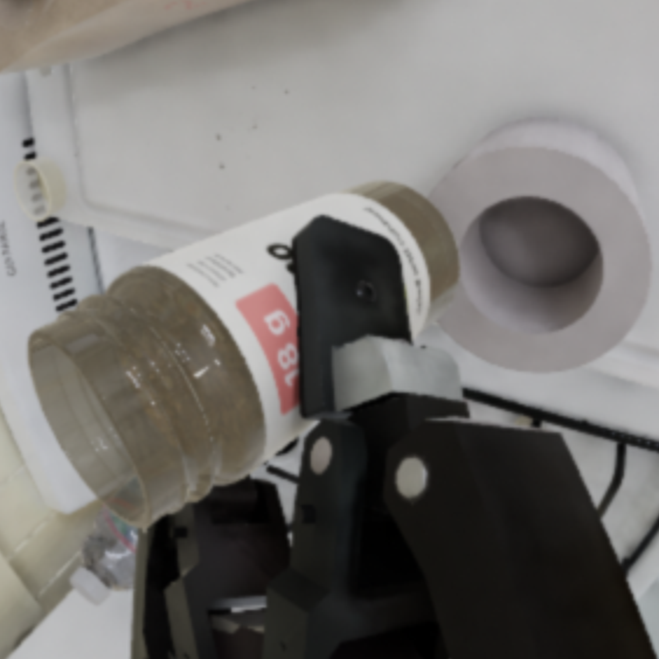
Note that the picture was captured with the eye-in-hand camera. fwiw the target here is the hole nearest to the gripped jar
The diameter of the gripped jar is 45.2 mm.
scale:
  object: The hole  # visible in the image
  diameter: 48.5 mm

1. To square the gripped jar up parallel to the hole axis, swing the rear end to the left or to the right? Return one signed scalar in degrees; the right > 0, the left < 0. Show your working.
Leading end at [392, 255]
50 mm back along its center line: [277, 320]
If it were straight, that would be at [315, 343]
The difference has a component of 45.0 px to the left
At about 4.45 px/mm, that's 45.0 / 4.45 = 10.1 mm
Its rear end leans asin(10.1 / 50) = 12° that way, so its leading end points to the right
=> 12
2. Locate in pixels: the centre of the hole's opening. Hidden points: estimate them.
[530, 268]
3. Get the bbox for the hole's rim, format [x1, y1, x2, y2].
[458, 196, 603, 333]
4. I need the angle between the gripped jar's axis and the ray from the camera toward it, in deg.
36
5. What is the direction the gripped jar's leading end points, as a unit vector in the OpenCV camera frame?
[0.61, -0.36, 0.70]
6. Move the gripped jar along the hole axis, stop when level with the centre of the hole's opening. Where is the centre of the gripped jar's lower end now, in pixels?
[419, 225]
